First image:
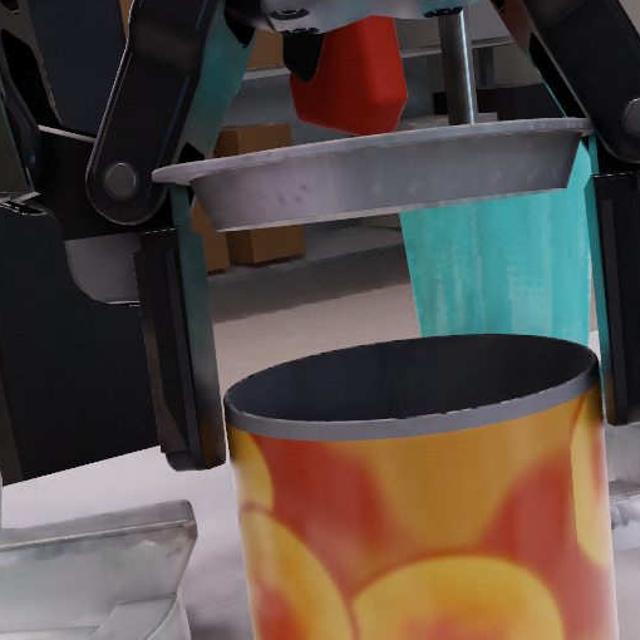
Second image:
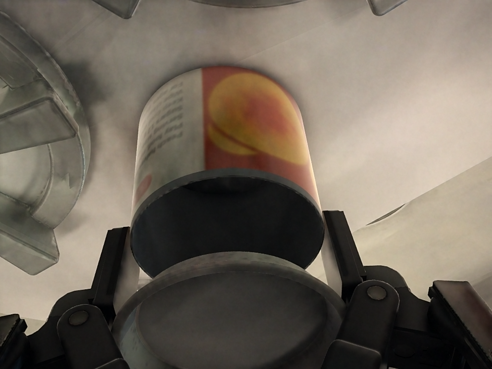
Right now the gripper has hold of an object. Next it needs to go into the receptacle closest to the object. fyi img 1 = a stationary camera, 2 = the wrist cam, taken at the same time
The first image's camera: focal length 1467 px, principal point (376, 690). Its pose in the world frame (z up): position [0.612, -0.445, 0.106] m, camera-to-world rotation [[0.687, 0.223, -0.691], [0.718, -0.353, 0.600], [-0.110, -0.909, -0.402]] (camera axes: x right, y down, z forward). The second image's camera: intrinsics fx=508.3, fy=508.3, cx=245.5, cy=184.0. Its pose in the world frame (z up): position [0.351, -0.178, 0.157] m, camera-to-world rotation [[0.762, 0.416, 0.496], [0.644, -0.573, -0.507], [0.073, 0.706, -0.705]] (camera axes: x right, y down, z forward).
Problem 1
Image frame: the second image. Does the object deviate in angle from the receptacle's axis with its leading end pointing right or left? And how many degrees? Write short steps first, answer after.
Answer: Leading end at (232, 319)
10 mm back along its center line: (233, 350)
If it were straight, that would be at (234, 352)
The difference has a component of 0.6 px left
At about 3.67 px/mm, that's 0.6 / 3.67 = 0.2 mm
Its tail end leans asin(0.2 / 10) = 1° that way, so its leading end points right
Answer: Right, 1°
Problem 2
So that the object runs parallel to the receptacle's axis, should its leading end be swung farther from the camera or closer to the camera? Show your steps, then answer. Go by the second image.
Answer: If it were straight, the object would be seen about 60° from end-on
It's seen about 53° from end-on
Its tail end leans 60 - 53 = 7° closer to the camera, so its leading end points farther from the camera
Answer: Closer
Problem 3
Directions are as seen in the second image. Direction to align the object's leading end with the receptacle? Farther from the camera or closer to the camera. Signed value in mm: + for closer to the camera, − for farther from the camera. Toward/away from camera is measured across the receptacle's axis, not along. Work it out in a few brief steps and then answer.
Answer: The second image: leading end at (232, 319), receptacle at (228, 244)
The first image: leading end at (390, 210), receptacle at (409, 374)
Let g be the gap along the axis, d the offset away from the second image's camera, and s the offset to the right in the second image
s ≈ -0.3 mm
In the second image it looks 21.4 mm out along the axis: 0.79 g + 0.62 d = 21.4
In the first image it looks 25.5 mm out along the axis: 0.98 g - 0.2 d - 0.02 s = 25.5
Solving: g = 26.2 mm, d = 1.1 mm
Answer: 1.1
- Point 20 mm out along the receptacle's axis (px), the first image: (396, 250)
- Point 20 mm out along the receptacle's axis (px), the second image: (231, 298)
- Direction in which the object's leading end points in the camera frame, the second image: [-0.05, -0.62, 0.78]
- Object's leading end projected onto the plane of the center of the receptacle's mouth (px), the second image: (227, 247)
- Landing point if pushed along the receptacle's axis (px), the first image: (406, 375)
